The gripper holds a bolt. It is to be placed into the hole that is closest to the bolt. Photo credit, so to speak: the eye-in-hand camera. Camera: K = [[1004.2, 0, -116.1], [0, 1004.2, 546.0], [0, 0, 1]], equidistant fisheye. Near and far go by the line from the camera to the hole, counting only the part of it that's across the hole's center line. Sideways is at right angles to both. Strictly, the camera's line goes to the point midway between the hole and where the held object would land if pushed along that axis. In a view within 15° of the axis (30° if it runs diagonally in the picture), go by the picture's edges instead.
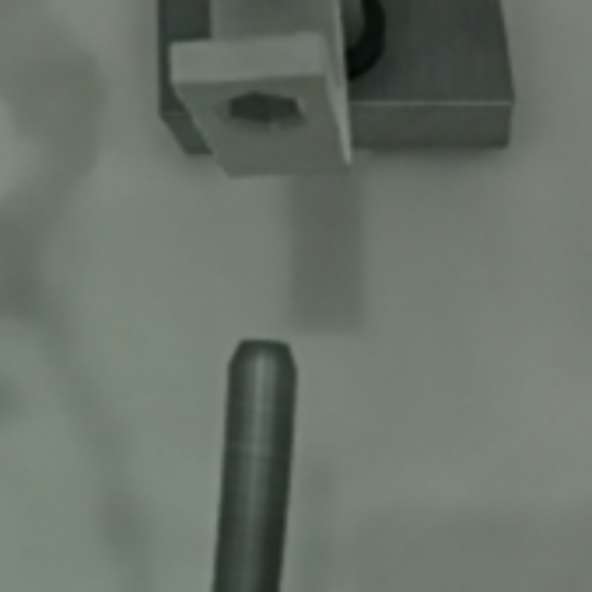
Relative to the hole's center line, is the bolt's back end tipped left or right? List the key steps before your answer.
Leading end at [264, 341]
20 mm back along its center line: [252, 521]
If it were straight, that would be at [257, 522]
The difference has a component of 4.7 px left
At about 8.89 px/mm, that's 4.7 / 8.89 = 0.5 mm
Its back end leans asin(0.5 / 20) = 1° that way, so its leading end points right
Final answer: Left

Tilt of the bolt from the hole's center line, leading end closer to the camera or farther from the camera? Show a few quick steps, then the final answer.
If it were straight, the bolt would be seen about 78° from end-on
It's seen about 86° from end-on
Its back end leans 86 - 78 = 8° farther from the camera, so its leading end points closer to the camera
Final answer: Closer

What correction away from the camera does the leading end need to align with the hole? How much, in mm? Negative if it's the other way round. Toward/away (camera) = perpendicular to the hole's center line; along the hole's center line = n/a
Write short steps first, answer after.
Leading end at [264, 341], hole at [261, 113]
Gap along the axis ≈ 29.9 mm
Pushed straight in, it lands at [260, 94]
Its miss has a component of 19.0 px closer to the camera
Scale that way ≈ 3.44 px/mm
Offset = 19.0 / 3.44 = 5.5 mm
Final answer: 5.5

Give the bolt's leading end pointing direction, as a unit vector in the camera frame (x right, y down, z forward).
[0.04, -0.99, -0.16]

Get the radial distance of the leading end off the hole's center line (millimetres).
5.5 mm
